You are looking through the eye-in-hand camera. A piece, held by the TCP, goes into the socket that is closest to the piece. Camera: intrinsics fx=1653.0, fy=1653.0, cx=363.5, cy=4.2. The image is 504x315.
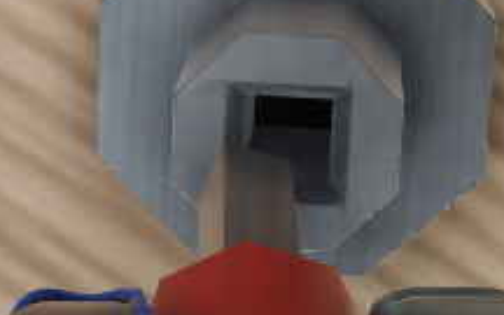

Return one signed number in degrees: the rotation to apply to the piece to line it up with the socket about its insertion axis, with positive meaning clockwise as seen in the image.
-17
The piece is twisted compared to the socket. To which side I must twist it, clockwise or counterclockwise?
Counterclockwise
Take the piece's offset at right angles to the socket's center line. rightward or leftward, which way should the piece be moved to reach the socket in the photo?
rightward
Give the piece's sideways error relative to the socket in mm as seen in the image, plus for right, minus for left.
-3.8 mm
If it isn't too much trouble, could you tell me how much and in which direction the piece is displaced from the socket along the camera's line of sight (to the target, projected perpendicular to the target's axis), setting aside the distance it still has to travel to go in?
3.8 mm away from the camera
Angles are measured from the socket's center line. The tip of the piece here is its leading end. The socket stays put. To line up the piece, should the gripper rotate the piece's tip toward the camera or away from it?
Rotate the tip 4° away from the camera.
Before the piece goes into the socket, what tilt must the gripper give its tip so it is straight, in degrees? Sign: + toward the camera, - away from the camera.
-4°
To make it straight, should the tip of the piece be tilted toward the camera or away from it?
The tip should be tilted 4° away from the camera.
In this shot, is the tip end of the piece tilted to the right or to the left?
It's tilted to the left.
